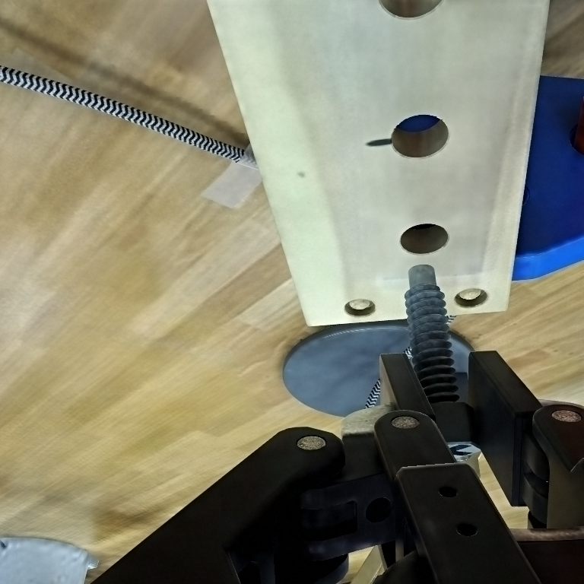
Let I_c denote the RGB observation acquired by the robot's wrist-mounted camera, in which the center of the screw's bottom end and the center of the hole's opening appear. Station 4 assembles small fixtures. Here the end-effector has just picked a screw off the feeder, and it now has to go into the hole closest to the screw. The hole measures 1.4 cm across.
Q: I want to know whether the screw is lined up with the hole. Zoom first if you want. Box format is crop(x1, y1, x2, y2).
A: crop(270, 170, 510, 410)
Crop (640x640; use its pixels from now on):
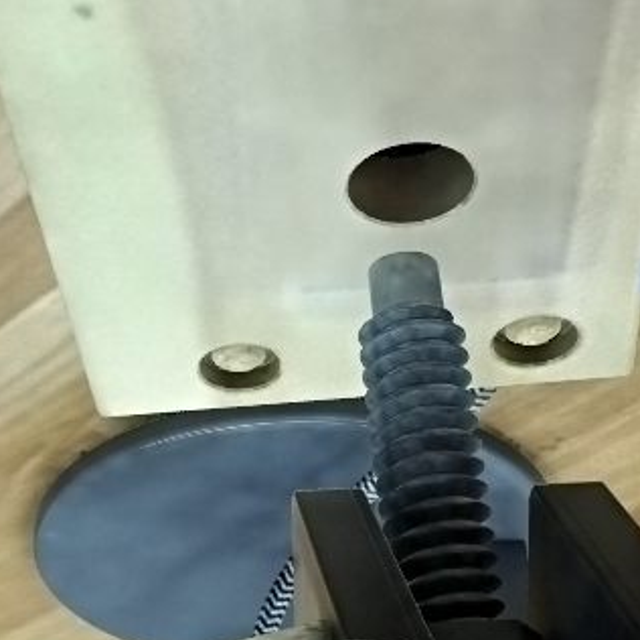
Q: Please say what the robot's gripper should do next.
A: Tilt the screw's rear end 10° towards the camera, pivoting on its leading end. Shift the screw 1.9 mm right and 3.3 mm away from the camera. Then push it straight in.
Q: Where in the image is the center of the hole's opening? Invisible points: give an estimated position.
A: (410, 185)
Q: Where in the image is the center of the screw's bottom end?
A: (402, 265)
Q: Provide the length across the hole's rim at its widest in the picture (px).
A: 128
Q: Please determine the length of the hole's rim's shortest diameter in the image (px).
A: 79
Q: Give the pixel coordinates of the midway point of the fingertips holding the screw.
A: (445, 584)
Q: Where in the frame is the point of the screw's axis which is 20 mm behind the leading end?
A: (424, 439)
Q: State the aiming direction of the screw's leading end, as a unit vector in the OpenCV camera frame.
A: [-0.03, -0.90, 0.43]
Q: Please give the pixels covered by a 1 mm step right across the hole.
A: 9.1
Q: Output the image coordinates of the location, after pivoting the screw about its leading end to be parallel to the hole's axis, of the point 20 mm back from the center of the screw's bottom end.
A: (419, 424)
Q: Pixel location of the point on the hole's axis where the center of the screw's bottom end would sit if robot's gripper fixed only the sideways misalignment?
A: (422, 281)
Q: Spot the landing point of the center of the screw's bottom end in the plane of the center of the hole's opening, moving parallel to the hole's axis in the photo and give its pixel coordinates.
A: (391, 169)
